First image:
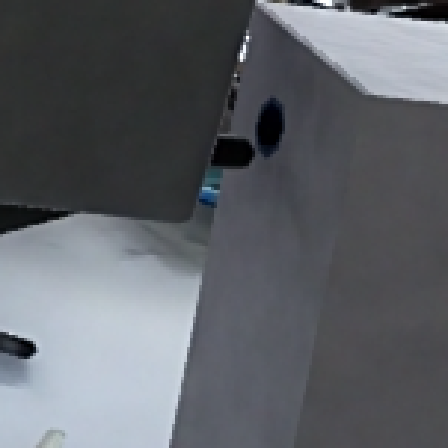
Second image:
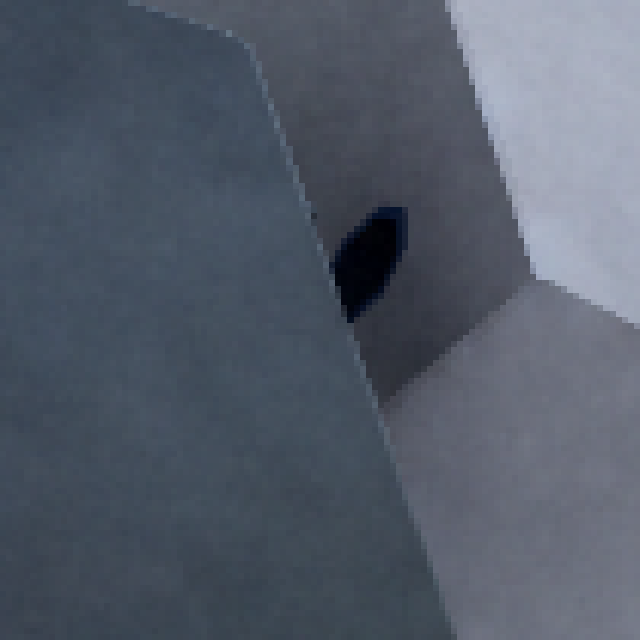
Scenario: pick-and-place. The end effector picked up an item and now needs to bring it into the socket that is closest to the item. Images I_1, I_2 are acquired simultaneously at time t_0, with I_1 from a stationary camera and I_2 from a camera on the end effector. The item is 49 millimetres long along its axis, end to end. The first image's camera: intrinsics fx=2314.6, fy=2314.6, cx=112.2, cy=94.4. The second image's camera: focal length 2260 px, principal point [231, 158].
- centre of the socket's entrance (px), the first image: [269, 127]
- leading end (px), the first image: [257, 153]
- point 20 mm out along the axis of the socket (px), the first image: [47, 104]
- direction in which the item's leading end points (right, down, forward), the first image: [0.92, 0.06, 0.39]
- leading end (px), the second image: [318, 248]
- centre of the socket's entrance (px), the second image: [363, 266]
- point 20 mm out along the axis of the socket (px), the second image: [58, 119]
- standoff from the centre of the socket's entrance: 1.3 mm
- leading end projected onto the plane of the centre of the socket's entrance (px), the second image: [335, 256]
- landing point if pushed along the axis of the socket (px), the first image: [270, 155]

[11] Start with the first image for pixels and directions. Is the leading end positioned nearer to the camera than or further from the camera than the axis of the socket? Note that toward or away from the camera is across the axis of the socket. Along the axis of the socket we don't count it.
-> nearer

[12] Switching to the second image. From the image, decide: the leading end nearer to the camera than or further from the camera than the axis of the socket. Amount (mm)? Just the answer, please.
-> further, 2.6 mm

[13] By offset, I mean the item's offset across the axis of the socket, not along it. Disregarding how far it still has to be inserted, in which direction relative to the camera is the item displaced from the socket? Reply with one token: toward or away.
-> away
